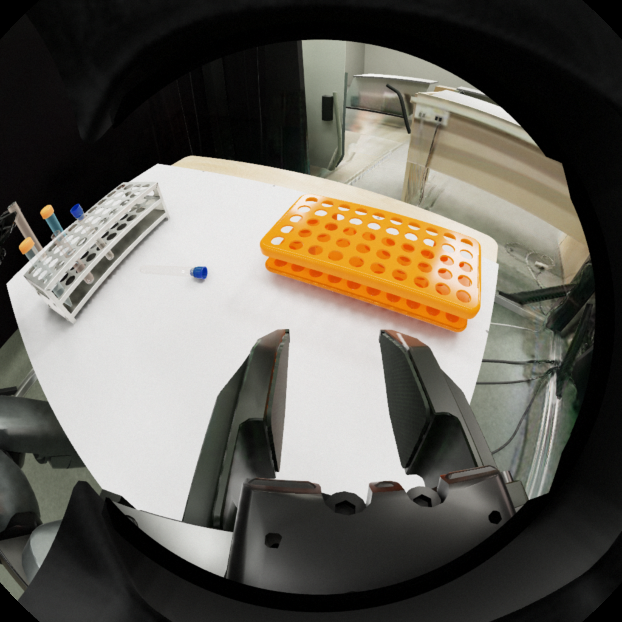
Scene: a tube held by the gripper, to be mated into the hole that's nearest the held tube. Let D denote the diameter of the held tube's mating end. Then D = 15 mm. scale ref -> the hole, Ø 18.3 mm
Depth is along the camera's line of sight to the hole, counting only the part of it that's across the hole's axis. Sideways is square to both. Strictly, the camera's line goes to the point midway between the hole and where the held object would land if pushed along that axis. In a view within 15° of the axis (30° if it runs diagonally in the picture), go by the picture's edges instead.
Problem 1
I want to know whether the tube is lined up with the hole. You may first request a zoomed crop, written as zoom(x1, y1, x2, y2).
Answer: zoom(0, 200, 100, 300)
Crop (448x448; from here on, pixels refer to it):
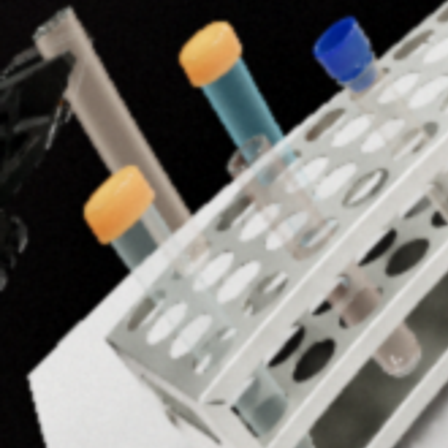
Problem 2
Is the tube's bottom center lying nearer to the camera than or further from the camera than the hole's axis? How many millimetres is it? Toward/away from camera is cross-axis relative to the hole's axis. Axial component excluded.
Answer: Can't tell exactly from this view: somewhere between 4 mm nearer and 7 mm further. I'd look again from closer, or from another side.
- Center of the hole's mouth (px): [213, 270]
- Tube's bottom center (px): [199, 268]
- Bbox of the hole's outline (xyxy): [193, 250, 233, 291]
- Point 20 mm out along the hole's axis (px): [181, 225]
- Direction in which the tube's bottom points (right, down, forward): [0.02, 0.63, 0.78]
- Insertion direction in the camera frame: [0.03, 0.60, 0.80]
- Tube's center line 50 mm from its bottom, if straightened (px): [120, 153]
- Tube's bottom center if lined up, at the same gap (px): [209, 265]
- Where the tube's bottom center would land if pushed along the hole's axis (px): [203, 273]
